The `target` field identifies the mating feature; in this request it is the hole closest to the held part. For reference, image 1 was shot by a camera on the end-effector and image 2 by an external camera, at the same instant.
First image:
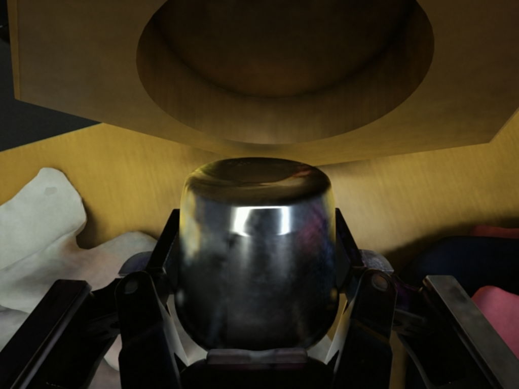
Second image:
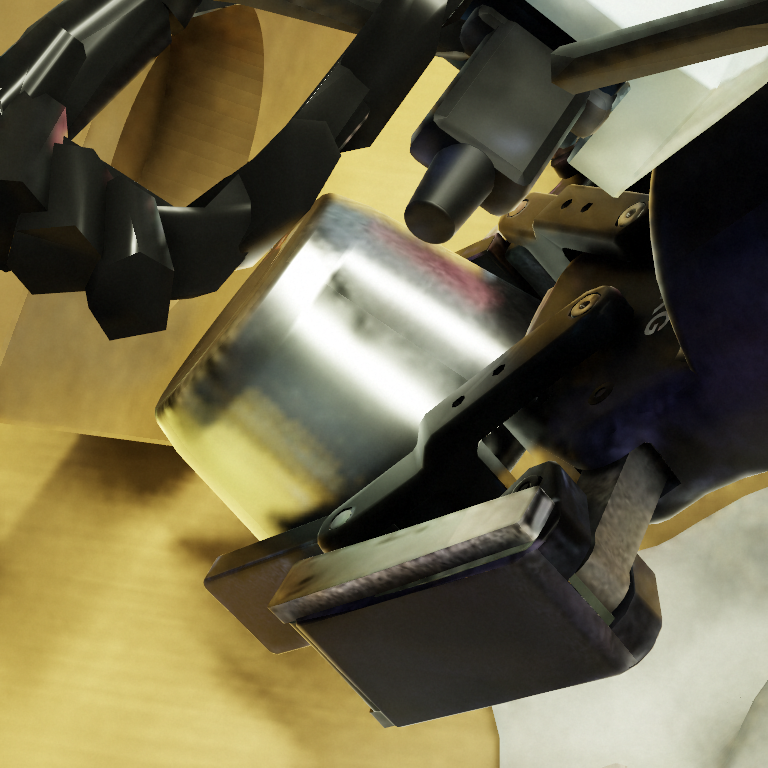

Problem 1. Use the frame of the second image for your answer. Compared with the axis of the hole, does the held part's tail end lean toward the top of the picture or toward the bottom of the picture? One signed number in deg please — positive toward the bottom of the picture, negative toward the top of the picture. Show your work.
Leading end at (238, 301)
30 mm back along its center line: (356, 393)
If it were straight, that would be at (376, 352)
The difference has a component of 47.6 px toward the bottom of the picture
At about 5.07 px/mm, that's 47.6 / 5.07 = 9.4 mm
Its tail end leans asin(9.4 / 30) = 18° that way, so its leading end points toward the top of the picture
Answer: 18
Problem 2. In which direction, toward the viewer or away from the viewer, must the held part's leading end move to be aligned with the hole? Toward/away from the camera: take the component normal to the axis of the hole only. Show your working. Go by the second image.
The second image: leading end at (238, 301), hole at (184, 165)
The first image: leading end at (258, 171), hole at (276, 106)
Let g be the gap along the axis, d the offset away from the second image's camera, and s the offset downward in the second image
s ≈ 21.1 mm
In the second image it looks 18.7 mm out along the axis: 0.93 g + 0.36 d - 0.01 s = 18.7
In the first image it looks -7.0 mm across the axis (right is positive): 0.62 d - 0.79 s = -7.0
Solving: g = 14.3 mm, d = 15.6 mm
Answer: toward
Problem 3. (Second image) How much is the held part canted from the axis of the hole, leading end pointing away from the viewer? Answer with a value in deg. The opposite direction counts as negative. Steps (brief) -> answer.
If it were straight, the held part would be seen about 72° from end-on
It's seen about 93° from end-on
Its tail end leans 93 - 72 = 21° away from the viewer, so its leading end points toward the viewer
Answer: -21
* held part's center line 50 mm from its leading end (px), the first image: (257, 266)
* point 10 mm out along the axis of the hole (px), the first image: (275, 140)
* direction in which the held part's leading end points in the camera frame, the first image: [0.01, -0.92, -0.40]
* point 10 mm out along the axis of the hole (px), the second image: (230, 182)
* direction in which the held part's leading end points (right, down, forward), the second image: [-0.78, -0.61, -0.14]
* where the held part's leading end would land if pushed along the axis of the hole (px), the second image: (174, 277)
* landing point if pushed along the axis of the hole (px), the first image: (258, 137)
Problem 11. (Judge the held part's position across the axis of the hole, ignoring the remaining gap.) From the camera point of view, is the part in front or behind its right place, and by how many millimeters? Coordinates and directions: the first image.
Behind, 25.6 mm
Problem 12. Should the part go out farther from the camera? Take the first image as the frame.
No
